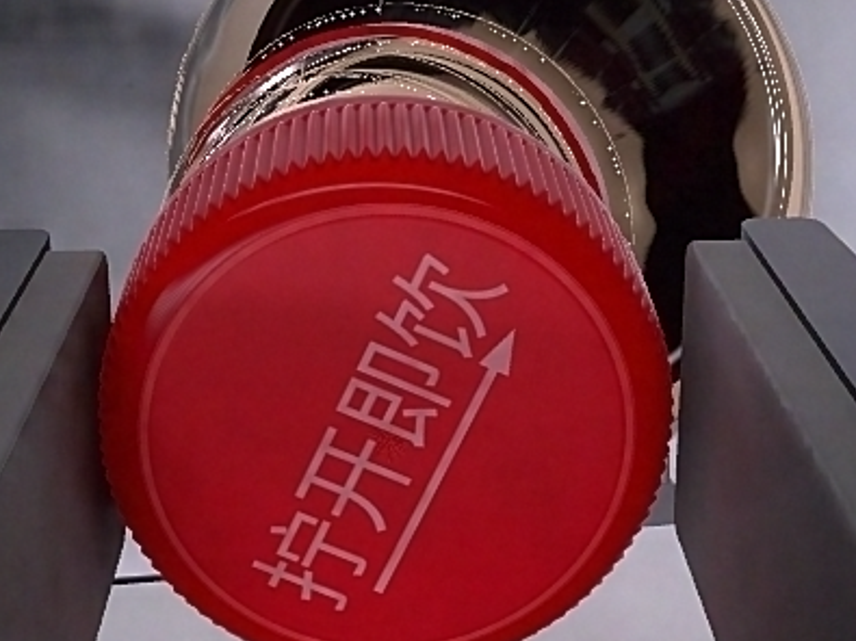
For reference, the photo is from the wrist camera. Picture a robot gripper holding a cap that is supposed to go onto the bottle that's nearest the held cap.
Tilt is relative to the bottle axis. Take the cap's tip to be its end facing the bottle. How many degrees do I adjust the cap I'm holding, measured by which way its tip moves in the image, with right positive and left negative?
12°
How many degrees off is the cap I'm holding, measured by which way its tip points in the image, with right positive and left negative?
-12°
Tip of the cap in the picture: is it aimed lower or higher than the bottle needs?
higher
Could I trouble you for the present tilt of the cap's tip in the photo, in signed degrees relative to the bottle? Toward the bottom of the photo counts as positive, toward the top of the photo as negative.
-11°
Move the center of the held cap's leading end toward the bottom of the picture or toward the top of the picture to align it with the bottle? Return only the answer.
up
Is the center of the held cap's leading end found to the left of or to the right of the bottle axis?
right
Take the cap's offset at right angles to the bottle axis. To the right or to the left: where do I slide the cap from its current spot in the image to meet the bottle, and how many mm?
To the left, 3.2 mm
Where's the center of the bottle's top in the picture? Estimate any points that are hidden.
[346, 277]
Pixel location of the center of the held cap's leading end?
[384, 342]
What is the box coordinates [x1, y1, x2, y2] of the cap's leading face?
[124, 91, 642, 570]
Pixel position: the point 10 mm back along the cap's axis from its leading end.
[387, 418]
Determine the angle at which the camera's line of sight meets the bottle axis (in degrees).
16
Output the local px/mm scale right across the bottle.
16.2
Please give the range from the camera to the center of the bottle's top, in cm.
9.7 cm
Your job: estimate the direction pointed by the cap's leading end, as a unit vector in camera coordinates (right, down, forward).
[-0.04, -0.30, 0.95]
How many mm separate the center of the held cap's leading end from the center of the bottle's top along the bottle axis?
4.5 mm
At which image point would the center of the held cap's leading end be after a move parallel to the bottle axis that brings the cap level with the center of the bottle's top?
[399, 326]
